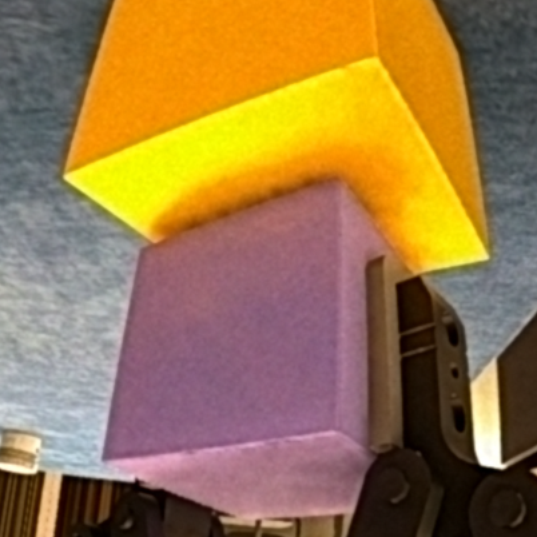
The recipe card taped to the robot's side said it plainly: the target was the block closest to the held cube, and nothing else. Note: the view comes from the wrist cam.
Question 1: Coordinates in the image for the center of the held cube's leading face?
[292, 273]
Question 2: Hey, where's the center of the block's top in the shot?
[291, 217]
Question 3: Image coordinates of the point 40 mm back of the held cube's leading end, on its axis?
[283, 441]
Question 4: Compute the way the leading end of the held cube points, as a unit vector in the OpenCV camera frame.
[0.10, -0.87, 0.49]
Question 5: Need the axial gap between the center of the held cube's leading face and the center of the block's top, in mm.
6 mm
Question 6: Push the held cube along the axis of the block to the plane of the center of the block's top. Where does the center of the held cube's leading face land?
[293, 251]
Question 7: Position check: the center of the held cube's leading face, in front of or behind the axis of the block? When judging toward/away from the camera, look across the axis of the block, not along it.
Behind
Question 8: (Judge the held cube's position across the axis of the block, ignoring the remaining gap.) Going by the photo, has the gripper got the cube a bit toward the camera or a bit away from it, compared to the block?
A bit away from the camera, 15 mm.
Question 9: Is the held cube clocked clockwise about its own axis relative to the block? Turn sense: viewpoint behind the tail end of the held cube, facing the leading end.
No
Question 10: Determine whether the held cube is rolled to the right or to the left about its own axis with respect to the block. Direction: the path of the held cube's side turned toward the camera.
Left
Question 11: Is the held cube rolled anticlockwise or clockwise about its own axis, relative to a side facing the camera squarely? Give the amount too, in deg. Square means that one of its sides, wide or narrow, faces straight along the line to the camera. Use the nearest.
Anticlockwise, 32°
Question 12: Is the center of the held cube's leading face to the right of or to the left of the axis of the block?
Right
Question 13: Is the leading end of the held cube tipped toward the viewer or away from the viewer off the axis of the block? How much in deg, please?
Away, 6°
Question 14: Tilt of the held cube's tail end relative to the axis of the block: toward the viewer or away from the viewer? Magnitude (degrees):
Toward, 6°
